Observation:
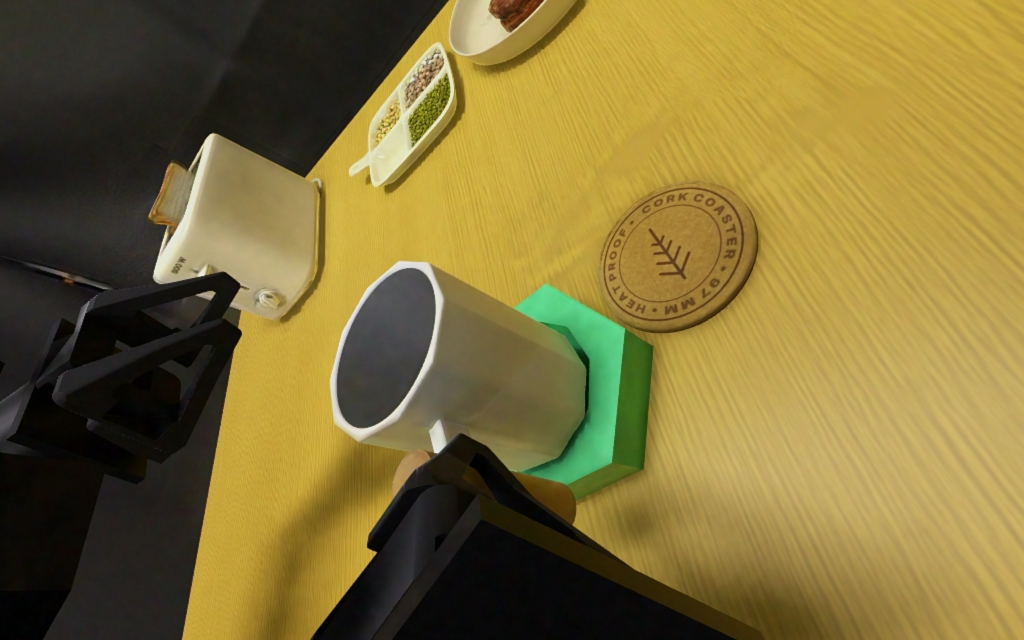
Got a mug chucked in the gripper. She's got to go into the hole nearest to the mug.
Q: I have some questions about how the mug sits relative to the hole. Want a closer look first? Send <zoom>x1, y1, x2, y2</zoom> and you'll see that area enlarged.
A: <zoom>380, 280, 700, 600</zoom>
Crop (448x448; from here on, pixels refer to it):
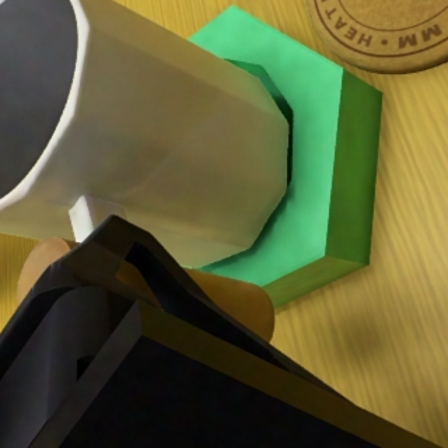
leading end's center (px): (210, 164)
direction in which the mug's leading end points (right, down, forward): [0.66, 0.34, 0.67]
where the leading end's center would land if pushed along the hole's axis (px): (213, 165)
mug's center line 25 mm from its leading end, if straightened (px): (170, 152)

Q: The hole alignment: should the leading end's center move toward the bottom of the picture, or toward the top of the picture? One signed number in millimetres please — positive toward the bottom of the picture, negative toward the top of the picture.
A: -4.5

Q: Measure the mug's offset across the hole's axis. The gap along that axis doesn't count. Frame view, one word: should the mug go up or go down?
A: up

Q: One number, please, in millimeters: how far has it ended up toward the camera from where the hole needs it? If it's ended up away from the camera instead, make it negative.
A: +4.5 mm
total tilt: 1°
